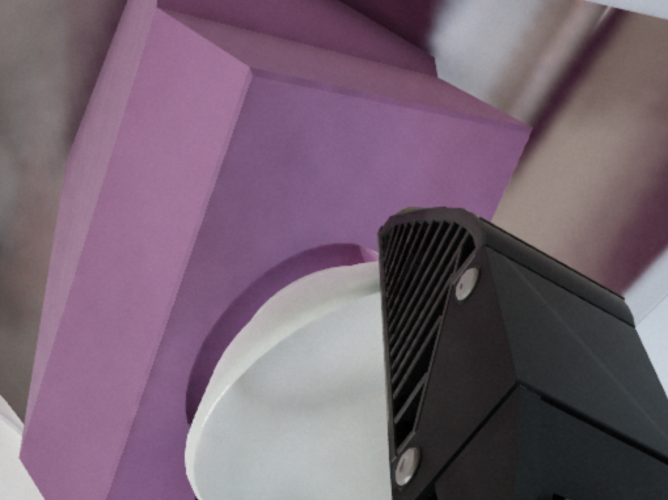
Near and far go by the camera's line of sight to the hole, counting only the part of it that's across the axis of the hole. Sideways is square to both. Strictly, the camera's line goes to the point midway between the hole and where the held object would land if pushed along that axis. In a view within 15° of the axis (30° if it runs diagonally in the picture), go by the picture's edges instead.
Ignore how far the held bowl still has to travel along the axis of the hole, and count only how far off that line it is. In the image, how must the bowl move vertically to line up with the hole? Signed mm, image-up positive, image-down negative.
-7.6 mm
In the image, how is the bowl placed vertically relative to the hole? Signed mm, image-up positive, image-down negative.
+7.6 mm
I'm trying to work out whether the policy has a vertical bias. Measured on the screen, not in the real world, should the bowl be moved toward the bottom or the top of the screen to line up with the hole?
Bottom
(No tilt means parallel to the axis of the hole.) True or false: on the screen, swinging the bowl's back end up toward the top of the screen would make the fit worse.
False
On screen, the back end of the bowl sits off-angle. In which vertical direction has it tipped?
Down
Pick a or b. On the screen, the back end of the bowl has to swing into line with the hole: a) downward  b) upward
b
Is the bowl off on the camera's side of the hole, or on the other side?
the camera's side
